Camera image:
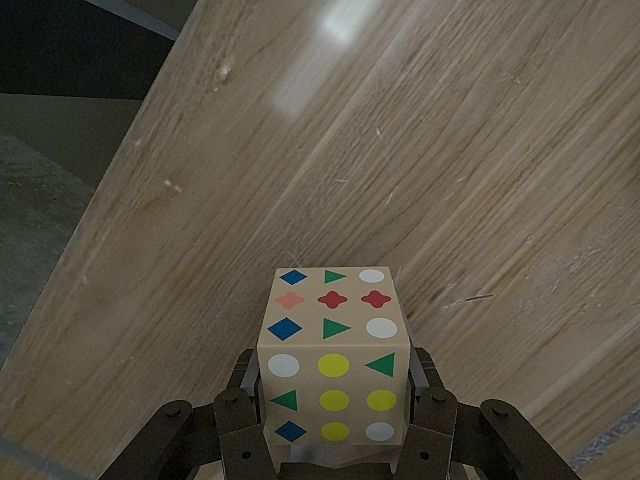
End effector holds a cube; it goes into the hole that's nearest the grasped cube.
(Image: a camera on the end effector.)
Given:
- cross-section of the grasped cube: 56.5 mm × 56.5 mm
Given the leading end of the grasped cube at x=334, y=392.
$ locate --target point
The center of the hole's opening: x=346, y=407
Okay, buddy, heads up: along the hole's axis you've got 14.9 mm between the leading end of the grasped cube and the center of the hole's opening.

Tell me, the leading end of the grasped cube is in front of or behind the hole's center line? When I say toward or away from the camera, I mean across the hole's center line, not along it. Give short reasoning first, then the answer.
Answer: Leading end at x=334, y=392, hole at x=346, y=407
Gap along the axis ≈ 14.9 mm
Pushed straight in, it lands at x=345, y=414
Its miss has a component of 5.0 px toward the viewer
Scale that way ≈ 1.43 px/mm
Offset = 5.0 / 1.43 = 3.5 mm
Answer: In front
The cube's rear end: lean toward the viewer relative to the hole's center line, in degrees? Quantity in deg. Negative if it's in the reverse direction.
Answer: +13
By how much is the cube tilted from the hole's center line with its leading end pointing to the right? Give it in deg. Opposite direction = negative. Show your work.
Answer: Leading end at x=334, y=392
50 mm back along its center line: x=332, y=311
If it were straight, that would be at x=294, y=311
The difference has a component of 33.5 px to the right
At about 2.24 px/mm, that's 33.5 / 2.24 = 15.0 mm
Its rear end leans asin(15.0 / 50) = 17° that way, so its leading end points to the left
Answer: -17
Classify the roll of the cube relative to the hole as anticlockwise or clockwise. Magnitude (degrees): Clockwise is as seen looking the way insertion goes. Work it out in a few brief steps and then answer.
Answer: Across its leading end, its midline runs from x=278, y=392 to x=391, y=392
Matched to the hole, that would run from x=278, y=394 to x=391, y=390
So it's rolled about 2° clockwise
Answer: 2° clockwise
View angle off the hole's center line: 48°
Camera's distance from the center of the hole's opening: 21.0 cm
